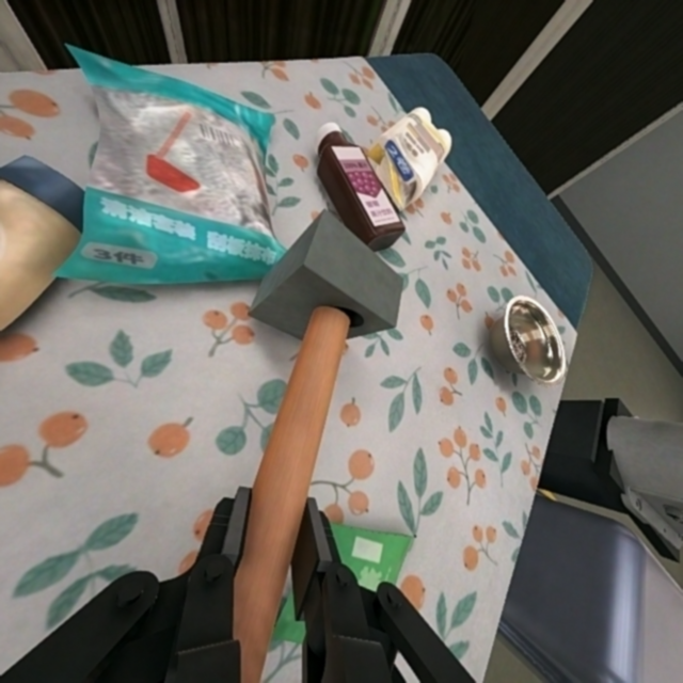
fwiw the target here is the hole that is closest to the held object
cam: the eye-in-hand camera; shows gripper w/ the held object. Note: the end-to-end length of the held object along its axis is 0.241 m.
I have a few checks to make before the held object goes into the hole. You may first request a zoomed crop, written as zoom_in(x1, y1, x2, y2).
zoom_in(200, 210, 420, 430)
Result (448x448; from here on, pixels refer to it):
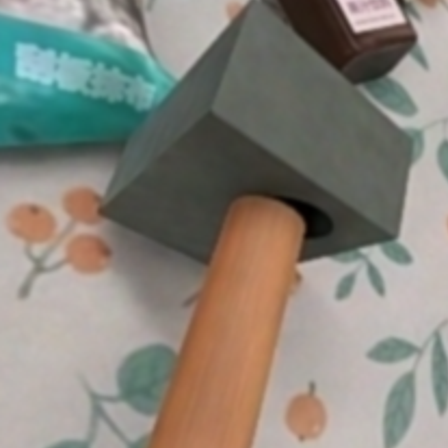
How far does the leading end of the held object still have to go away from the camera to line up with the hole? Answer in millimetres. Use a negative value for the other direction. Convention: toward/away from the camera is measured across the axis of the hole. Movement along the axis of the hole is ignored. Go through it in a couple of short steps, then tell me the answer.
Leading end at (268,216), hole at (293,219)
Gap along the axis ≈ 1.9 mm
Pushed straight in, it lands at (269,211)
Its miss has a component of 0.6 px toward the camera
Scale that way ≈ 1.34 px/mm
Offset = 0.6 / 1.34 = 0.4 mm
Answer: 0.4
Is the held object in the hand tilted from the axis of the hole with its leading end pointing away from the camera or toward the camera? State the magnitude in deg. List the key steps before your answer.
If it were straight, the held object would be seen about 64° from end-on
It's seen about 62° from end-on
Its back end leans 64 - 62 = 2° toward the camera, so its leading end points away from the camera
Answer: away, 2°
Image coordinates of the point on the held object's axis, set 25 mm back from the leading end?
(248,283)
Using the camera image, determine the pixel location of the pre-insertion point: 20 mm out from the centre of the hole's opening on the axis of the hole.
(279,272)
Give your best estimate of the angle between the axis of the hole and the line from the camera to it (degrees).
63°
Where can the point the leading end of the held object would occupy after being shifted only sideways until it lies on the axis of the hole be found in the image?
(292,223)
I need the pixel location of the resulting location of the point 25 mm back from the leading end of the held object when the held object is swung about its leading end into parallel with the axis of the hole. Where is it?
(249,284)
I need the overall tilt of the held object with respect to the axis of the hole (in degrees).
2°
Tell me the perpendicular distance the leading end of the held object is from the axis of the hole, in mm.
8.5 mm
